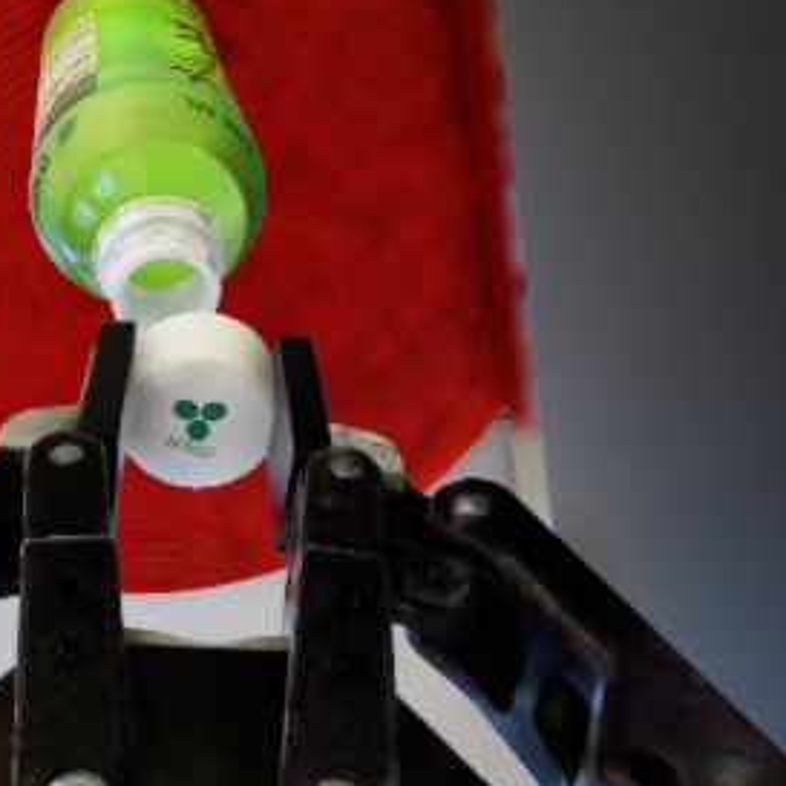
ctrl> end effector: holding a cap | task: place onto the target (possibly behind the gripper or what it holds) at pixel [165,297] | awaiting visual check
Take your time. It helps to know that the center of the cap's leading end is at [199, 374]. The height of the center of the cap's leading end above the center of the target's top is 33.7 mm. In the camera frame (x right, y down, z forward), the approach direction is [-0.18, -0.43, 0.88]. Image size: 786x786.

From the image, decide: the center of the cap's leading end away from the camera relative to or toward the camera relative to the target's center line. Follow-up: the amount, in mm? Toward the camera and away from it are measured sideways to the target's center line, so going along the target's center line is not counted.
toward, 1.0 mm

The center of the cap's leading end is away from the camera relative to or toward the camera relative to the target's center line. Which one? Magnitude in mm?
toward, 1.0 mm

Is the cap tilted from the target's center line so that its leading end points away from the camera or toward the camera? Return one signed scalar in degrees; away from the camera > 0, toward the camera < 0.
2

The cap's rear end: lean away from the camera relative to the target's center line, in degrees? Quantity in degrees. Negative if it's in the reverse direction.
-2

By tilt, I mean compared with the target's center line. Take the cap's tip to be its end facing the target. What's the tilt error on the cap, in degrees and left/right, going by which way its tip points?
7° right

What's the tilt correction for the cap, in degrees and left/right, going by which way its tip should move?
7° left
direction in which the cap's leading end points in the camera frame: [-0.07, -0.42, 0.91]
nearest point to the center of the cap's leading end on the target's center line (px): [179, 382]
